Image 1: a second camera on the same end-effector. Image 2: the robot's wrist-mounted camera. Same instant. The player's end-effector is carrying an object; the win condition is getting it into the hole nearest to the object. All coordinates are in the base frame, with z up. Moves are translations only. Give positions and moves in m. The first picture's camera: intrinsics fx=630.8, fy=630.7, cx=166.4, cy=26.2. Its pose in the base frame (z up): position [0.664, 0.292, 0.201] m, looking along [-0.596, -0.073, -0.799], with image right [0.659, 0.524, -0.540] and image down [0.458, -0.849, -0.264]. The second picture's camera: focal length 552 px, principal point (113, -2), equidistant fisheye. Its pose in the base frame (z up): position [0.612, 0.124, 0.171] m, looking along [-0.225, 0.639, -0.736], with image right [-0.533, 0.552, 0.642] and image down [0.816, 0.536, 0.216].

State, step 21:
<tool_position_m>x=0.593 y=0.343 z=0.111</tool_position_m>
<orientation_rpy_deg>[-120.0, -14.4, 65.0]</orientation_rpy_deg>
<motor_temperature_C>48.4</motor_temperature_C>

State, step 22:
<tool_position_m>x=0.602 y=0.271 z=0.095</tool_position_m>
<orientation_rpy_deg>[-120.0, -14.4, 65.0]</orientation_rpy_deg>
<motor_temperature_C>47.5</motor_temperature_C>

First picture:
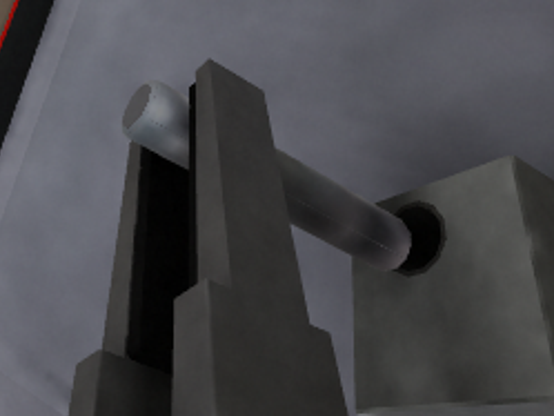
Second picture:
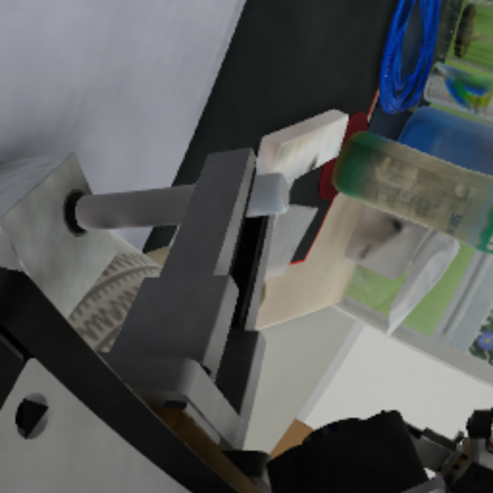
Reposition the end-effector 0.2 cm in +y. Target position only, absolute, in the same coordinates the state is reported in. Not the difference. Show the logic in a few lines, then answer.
Now at x=0.602 y=0.271 z=0.095
Move by x=0.000 y=0.002 z=0.000
x: 0.602 + 0.000 = 0.602
y: 0.271 + 0.002 = 0.273
z: 0.095 + 0.000 = 0.095
Answer: x=0.602 y=0.273 z=0.095
